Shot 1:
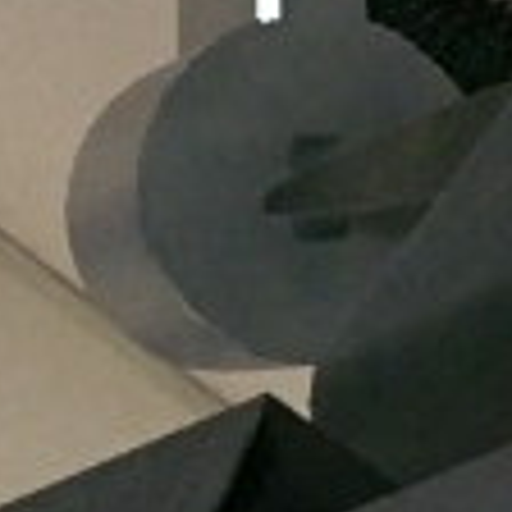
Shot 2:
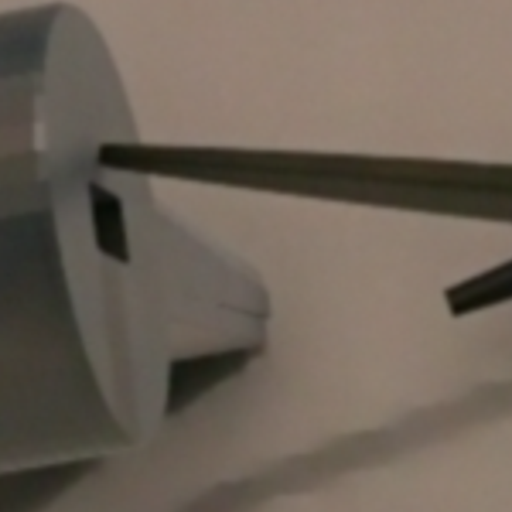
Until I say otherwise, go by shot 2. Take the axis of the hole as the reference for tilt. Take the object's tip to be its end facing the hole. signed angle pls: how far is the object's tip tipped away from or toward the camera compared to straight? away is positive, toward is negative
-2°

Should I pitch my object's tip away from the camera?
Yes.

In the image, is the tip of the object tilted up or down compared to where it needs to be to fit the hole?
up

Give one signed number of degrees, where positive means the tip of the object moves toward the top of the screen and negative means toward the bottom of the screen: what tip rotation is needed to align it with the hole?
-15

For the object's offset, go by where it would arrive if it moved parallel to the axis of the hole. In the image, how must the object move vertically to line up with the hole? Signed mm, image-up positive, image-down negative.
-5 mm

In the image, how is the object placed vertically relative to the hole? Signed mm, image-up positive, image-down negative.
+5 mm
